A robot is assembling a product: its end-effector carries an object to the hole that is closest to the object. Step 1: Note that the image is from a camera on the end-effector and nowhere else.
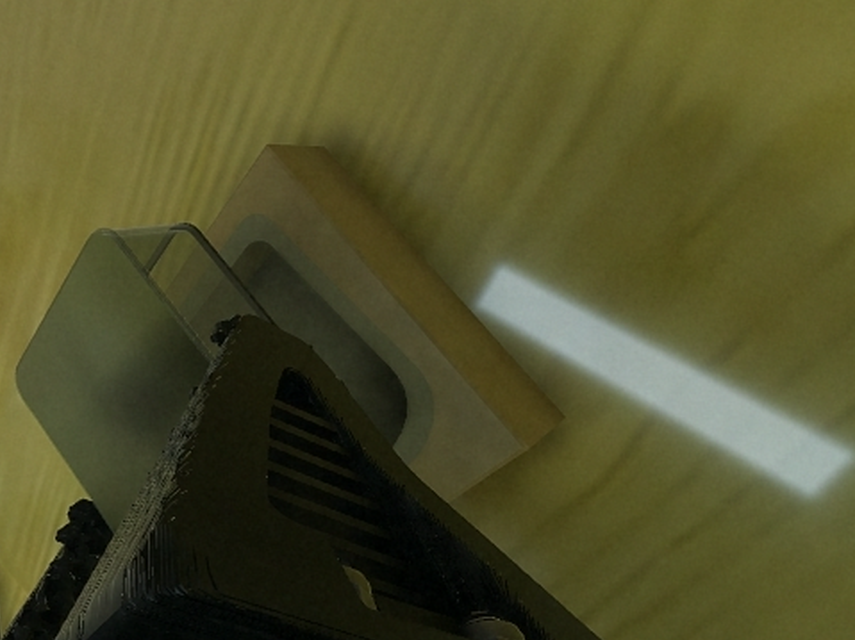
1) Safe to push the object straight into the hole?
No. Move the object 3.9 mm toward the bottom of the picture and 6.8 mm to the far side. Then push it straight in.
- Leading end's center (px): (207, 393)
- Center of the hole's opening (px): (275, 387)
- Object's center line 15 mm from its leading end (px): (161, 410)
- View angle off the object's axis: 41.4°
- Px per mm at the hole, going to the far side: 3.2
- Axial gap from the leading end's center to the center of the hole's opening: 32.2 mm
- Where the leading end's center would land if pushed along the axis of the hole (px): (290, 365)
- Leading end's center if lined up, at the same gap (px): (192, 418)
